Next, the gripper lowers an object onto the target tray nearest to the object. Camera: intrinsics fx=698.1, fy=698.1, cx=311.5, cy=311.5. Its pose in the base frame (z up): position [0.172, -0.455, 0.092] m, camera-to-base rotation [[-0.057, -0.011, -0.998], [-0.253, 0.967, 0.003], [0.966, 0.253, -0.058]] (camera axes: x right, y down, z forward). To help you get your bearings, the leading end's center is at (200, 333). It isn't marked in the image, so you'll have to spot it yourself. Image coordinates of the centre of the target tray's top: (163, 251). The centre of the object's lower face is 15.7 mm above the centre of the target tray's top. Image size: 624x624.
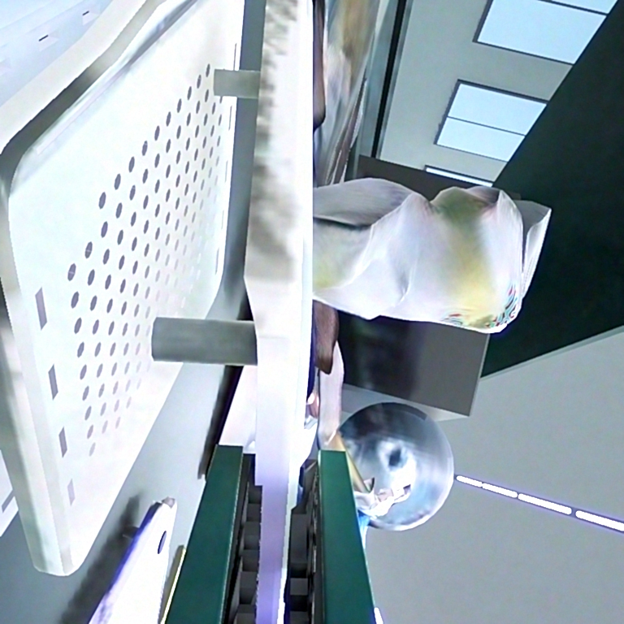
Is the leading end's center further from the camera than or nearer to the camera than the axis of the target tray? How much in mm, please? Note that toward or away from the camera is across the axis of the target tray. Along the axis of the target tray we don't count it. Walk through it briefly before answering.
Leading end at (200, 333), target tray at (163, 251)
Gap along the axis ≈ 15.7 mm
Pushed straight on, it lands at (134, 315)
Its miss has a component of 11.0 px nearer to the camera
Scale that way ≈ 1.26 px/mm
Offset = 11.0 / 1.26 = 8.7 mm
Answer: 8.7 mm nearer
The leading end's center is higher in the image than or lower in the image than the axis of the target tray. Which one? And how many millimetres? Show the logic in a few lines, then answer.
Leading end at (200, 333), target tray at (163, 251)
Gap along the axis ≈ 15.7 mm
Pushed straight on, it lands at (134, 315)
Its miss has a component of 69.6 px toward the bottom of the picture
Scale that way ≈ 4.29 px/mm
Offset = 69.6 / 4.29 = 16.2 mm
Answer: 16.2 mm lower
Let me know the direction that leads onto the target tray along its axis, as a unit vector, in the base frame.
[0.00, 0.00, -1.00]
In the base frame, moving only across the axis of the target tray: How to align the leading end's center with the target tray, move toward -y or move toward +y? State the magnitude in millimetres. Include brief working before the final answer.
Move toward the bottom of the picture ≈ -16.2 mm, along [0.02, 1.00, 0.00]
Move further from the camera ≈ 8.8 mm, along [-1.00, 0.02, 0.00]
y: -16.2 × 1.0 + 8.8 × 0.02 = -16.0 mm
Answer: 16.0 mm -y
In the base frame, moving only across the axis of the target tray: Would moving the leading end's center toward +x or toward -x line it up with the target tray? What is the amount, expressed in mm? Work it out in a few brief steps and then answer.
Move toward the bottom of the picture ≈ -16.2 mm, along [0.02, 1.00, 0.00]
Move further from the camera ≈ 8.8 mm, along [-1.00, 0.02, 0.00]
x: -16.2 × 0.02 + 8.8 × -1.0 = -9.1 mm
Answer: 9.1 mm -x
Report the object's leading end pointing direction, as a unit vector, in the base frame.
[0.10, 0.20, -0.97]
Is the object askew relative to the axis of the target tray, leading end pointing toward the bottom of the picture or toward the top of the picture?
down
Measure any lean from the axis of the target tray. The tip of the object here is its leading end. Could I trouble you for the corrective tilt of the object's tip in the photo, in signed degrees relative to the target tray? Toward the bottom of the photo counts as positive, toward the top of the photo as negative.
-12°
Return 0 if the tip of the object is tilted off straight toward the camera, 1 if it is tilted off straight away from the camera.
0
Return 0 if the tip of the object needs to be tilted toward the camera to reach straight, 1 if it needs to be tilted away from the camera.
1
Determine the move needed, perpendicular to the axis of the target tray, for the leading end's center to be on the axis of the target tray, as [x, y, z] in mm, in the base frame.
[-9.1, -16.0, 0.0]
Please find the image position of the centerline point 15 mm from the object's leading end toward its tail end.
(267, 336)
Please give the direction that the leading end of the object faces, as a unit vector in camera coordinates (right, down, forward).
[-1.00, -0.05, -0.05]
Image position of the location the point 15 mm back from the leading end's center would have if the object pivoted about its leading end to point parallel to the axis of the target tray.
(264, 350)
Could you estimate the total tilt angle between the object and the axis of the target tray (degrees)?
13
